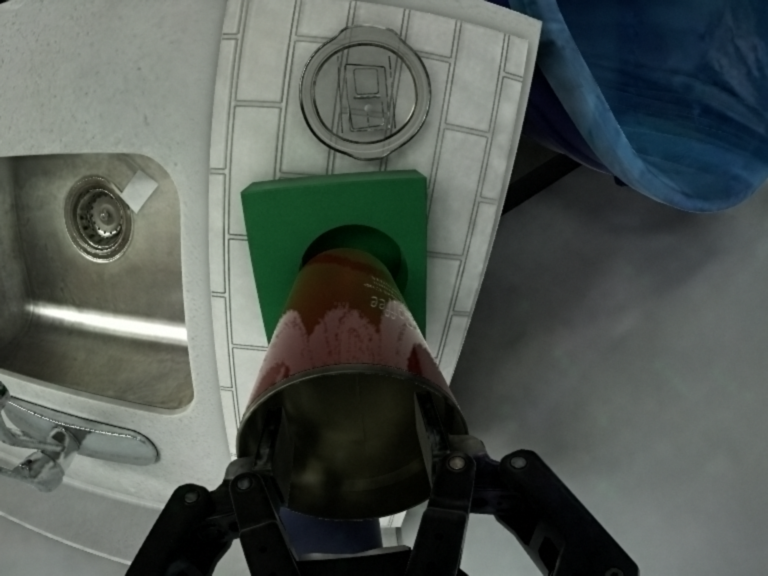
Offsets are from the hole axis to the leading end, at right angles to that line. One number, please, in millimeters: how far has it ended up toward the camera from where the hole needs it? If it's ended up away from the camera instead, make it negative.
-11.4 mm

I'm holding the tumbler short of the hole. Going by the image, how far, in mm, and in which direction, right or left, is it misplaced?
7.3 mm, left

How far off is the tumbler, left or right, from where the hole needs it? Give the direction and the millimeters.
7.3 mm left
